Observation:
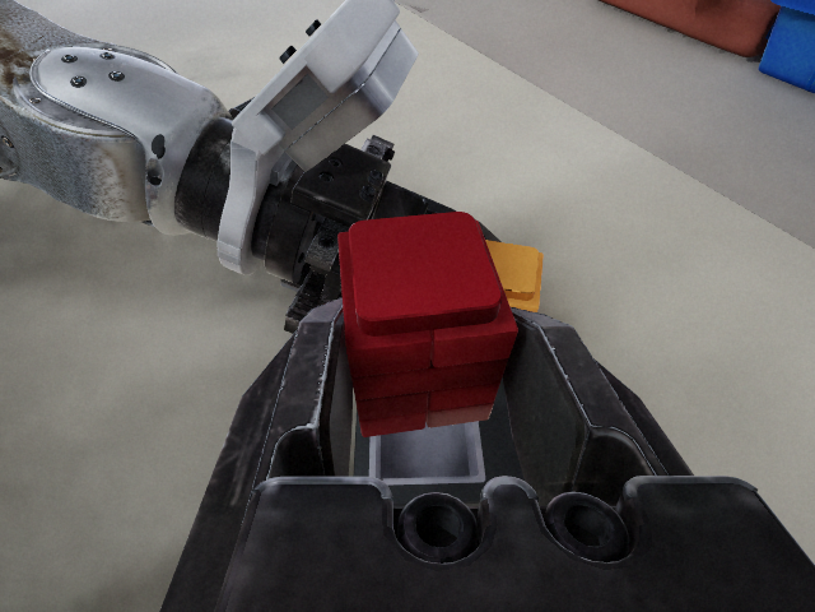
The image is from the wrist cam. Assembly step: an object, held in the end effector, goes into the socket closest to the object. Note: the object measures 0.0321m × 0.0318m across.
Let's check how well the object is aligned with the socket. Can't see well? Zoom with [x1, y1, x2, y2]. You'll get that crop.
[230, 242, 600, 612]
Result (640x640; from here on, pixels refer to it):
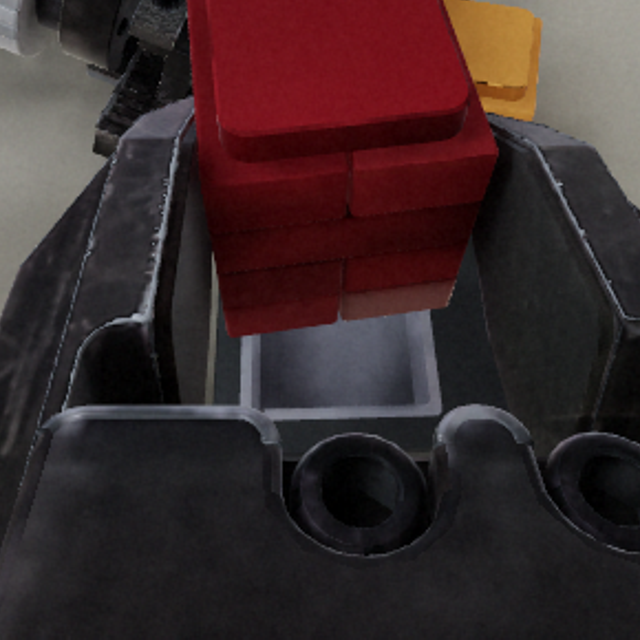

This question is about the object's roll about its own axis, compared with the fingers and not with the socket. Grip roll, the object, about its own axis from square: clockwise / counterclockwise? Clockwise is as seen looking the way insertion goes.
Counterclockwise

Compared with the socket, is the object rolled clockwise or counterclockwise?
Counterclockwise

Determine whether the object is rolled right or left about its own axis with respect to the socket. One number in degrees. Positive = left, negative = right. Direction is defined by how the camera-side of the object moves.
-7.1

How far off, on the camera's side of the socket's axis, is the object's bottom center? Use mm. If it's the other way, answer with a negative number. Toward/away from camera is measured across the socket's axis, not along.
2.6

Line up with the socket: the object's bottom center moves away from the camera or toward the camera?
Away

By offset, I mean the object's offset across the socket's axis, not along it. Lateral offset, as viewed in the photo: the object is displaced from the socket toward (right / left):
Left

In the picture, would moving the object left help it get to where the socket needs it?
No

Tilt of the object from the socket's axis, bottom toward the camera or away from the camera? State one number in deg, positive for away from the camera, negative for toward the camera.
-0.2

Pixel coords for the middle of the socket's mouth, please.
(336, 322)

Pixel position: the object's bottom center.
(322, 227)

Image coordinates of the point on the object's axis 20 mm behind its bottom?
(325, 152)

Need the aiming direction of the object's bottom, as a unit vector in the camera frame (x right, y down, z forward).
[0.00, 0.63, 0.78]

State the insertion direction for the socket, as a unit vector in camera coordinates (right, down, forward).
[0.02, 0.62, 0.78]

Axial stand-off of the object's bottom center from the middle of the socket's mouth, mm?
41.4 mm

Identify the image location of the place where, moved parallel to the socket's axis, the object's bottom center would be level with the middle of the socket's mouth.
(322, 334)

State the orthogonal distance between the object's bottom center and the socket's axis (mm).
3.7
